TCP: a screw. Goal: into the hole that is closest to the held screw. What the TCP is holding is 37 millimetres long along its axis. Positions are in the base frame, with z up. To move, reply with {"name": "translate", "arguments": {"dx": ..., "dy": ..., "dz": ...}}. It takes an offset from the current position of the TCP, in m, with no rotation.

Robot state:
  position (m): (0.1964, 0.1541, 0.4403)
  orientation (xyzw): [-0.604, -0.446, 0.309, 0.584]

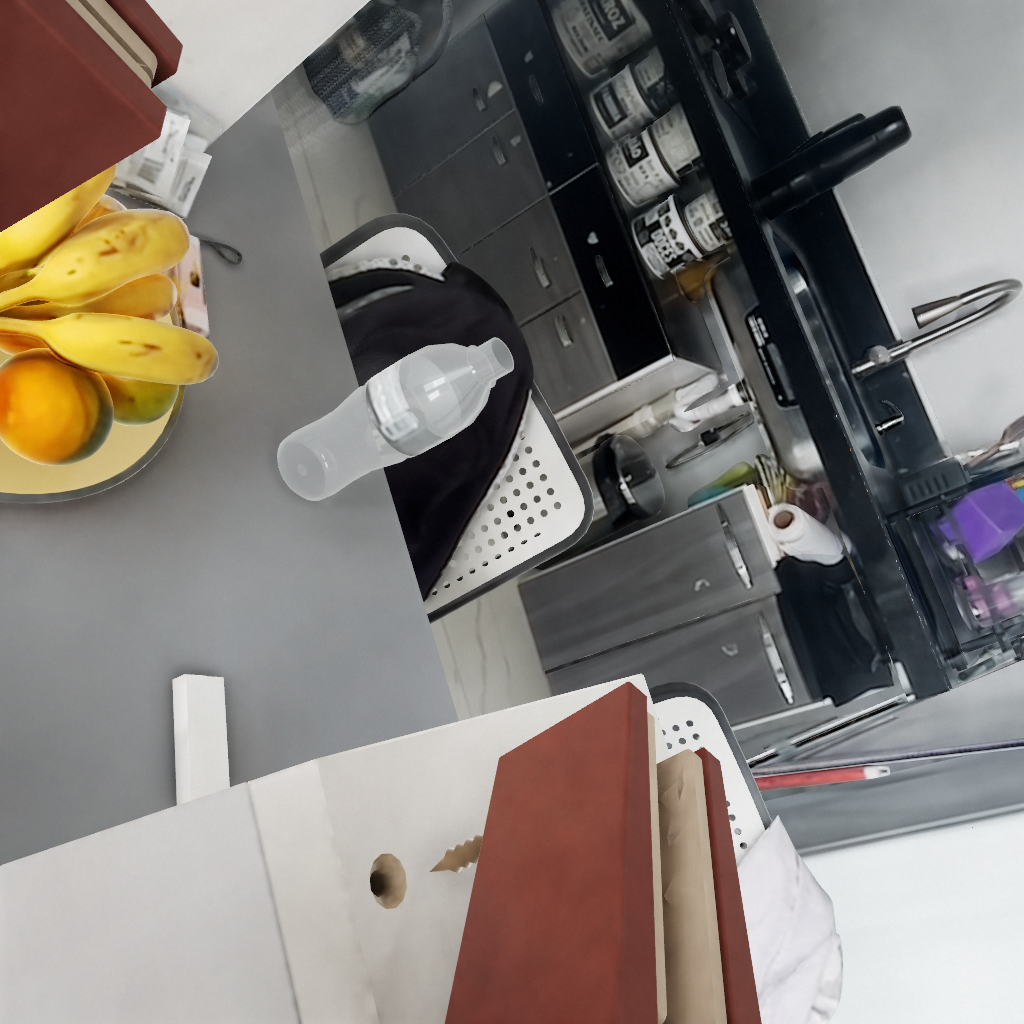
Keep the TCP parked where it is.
{"name": "translate", "arguments": {"dx": 0.0000, "dy": 0.0000, "dz": 0.0000}}
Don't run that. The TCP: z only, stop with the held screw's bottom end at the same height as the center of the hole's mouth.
{"name": "translate", "arguments": {"dx": 0.0000, "dy": 0.0000, "dz": -0.0058}}
